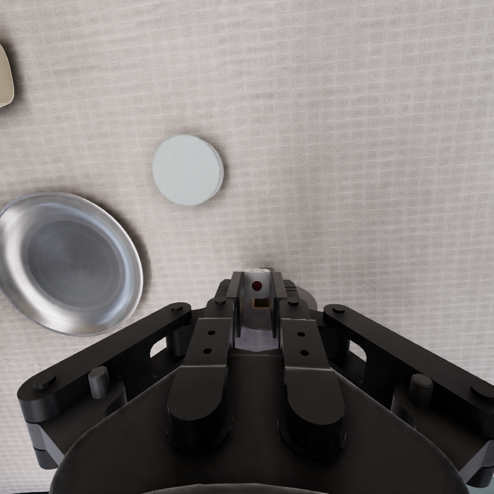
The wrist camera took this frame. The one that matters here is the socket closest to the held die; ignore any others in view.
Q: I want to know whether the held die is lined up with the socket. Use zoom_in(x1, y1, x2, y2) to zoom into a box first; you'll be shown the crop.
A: zoom_in(210, 250, 310, 350)
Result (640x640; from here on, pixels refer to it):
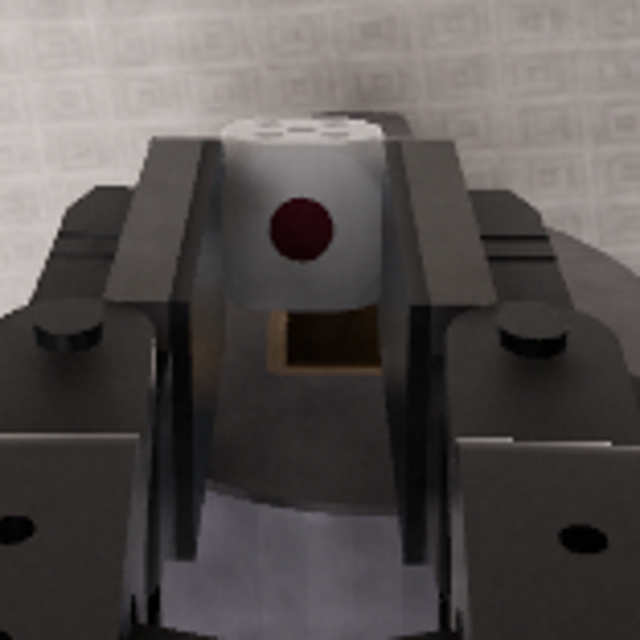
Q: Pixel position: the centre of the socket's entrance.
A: (369, 323)
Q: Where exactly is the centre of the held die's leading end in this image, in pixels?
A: (302, 291)
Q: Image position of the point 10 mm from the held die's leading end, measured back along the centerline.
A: (302, 193)
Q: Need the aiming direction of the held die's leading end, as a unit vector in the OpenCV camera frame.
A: [0.01, 1.00, 0.08]
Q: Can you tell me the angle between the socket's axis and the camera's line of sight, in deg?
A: 61
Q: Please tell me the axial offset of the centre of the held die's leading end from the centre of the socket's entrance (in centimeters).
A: 0.81
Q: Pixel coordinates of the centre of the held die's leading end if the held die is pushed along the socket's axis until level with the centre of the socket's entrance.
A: (303, 364)
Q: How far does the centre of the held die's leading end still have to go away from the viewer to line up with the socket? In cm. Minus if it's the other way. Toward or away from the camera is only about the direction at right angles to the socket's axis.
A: +0.84
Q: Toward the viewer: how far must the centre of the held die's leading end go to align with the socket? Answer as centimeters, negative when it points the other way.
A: -0.84
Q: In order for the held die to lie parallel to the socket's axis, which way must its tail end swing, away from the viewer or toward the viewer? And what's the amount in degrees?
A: 12° toward
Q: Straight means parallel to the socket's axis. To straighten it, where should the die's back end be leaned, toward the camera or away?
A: It should be leaned toward the camera.
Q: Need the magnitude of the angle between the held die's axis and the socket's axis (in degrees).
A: 12
